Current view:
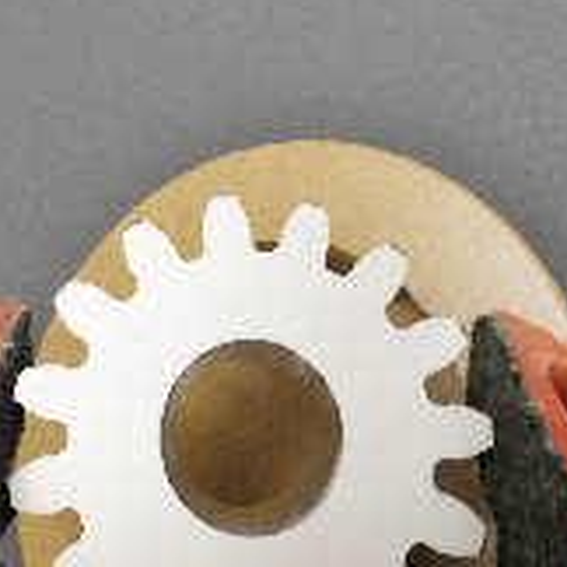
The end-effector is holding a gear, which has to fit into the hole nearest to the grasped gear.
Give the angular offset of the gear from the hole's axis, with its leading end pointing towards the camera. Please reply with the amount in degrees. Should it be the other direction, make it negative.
-26.4
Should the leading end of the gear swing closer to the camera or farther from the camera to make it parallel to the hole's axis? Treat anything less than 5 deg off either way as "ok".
closer
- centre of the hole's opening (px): (273, 433)
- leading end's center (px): (239, 431)
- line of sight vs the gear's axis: 2.3 deg
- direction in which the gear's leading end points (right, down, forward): [-0.02, 0.36, 0.93]
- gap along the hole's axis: 10.6 mm
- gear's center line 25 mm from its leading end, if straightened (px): (129, 402)
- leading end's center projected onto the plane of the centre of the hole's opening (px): (274, 440)
